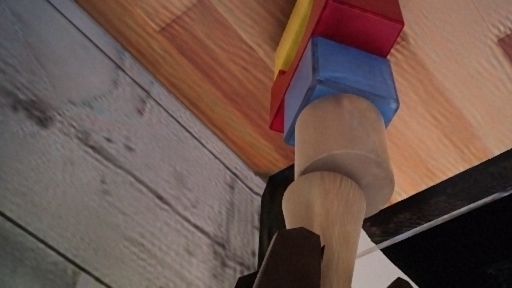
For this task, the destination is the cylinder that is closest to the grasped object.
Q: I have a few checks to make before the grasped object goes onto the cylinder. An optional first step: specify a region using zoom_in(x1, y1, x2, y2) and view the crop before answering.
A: zoom_in(220, 68, 440, 288)
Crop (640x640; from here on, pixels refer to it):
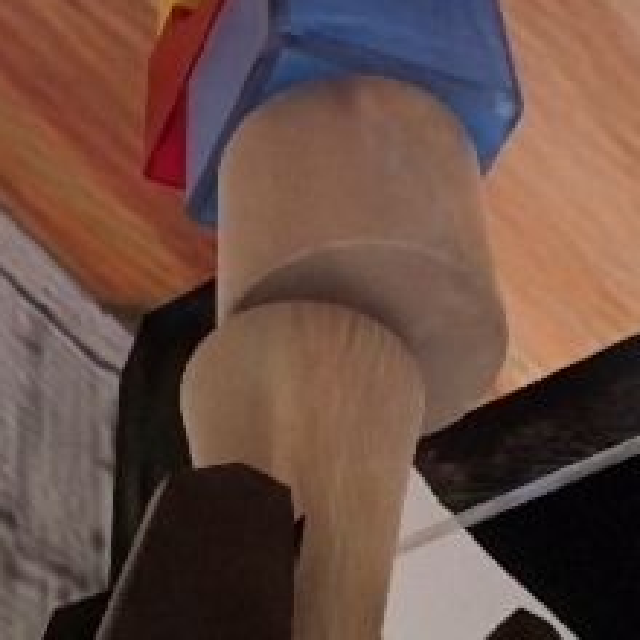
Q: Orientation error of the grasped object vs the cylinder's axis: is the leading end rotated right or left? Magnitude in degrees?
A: Right, 1°
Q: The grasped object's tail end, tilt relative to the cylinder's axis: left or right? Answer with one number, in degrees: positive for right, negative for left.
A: -1
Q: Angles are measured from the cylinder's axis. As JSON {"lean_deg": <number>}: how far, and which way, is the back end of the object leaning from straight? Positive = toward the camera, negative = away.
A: {"lean_deg": 8}
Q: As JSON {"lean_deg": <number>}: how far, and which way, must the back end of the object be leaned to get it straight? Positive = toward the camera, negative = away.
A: {"lean_deg": -8}
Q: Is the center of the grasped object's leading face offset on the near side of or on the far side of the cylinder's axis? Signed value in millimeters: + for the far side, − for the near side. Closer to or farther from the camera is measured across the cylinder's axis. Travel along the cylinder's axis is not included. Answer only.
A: 2.6
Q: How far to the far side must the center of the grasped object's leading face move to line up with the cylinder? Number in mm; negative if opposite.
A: -2.6
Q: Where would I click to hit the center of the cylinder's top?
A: (362,352)
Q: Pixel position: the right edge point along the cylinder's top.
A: (511,343)
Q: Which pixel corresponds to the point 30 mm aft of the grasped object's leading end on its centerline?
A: (302,608)
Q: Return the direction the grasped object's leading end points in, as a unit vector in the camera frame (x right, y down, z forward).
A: [0.09, -0.53, 0.85]
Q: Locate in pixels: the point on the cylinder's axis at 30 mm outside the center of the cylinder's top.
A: (383,588)
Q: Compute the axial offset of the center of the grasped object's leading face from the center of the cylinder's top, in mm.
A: 3.3 mm
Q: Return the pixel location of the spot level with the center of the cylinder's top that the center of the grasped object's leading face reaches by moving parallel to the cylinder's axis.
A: (300,374)
